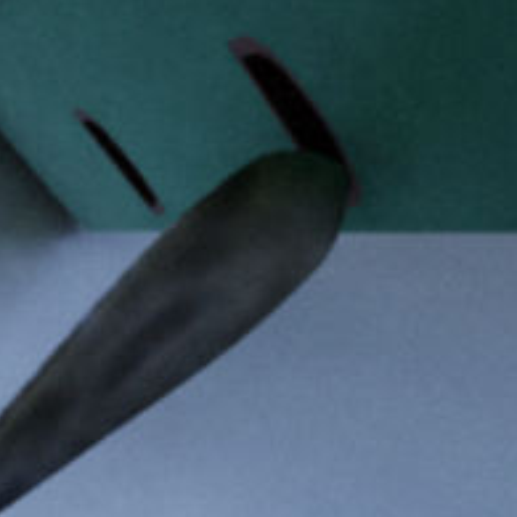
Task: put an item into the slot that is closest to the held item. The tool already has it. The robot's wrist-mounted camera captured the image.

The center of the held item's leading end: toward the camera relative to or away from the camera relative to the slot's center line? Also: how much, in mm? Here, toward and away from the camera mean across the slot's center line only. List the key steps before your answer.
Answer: Leading end at (342, 168), slot at (304, 125)
Gap along the axis ≈ 2.1 mm
Pushed straight in, it lands at (354, 156)
Its miss has a component of 9.2 px toward the camera
Scale that way ≈ 4.39 px/mm
Offset = 9.2 / 4.39 = 2.1 mm
Final answer: toward, 2.1 mm
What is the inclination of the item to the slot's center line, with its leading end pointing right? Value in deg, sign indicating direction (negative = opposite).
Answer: 5
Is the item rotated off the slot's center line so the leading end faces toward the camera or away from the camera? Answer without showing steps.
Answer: toward
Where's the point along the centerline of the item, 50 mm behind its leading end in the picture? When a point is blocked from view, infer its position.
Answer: (58, 415)
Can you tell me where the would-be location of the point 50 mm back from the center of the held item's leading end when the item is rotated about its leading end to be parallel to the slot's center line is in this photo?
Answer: (77, 434)
